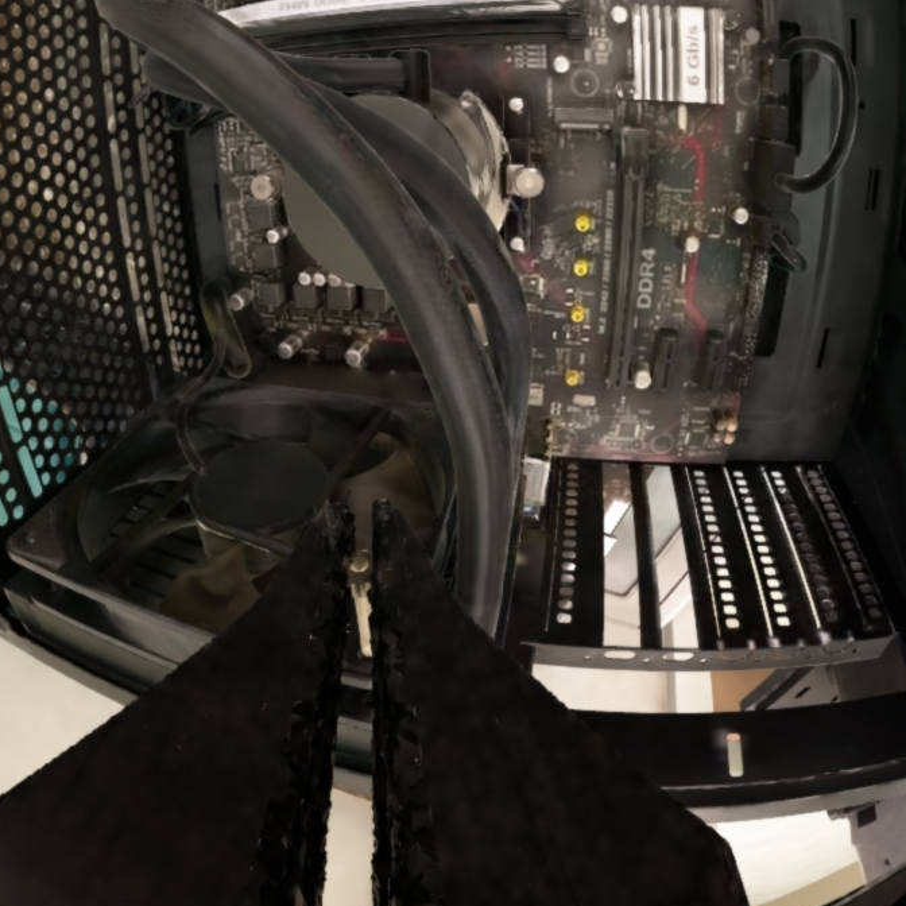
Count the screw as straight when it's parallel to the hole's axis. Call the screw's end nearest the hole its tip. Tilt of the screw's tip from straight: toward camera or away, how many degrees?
Away, 11°
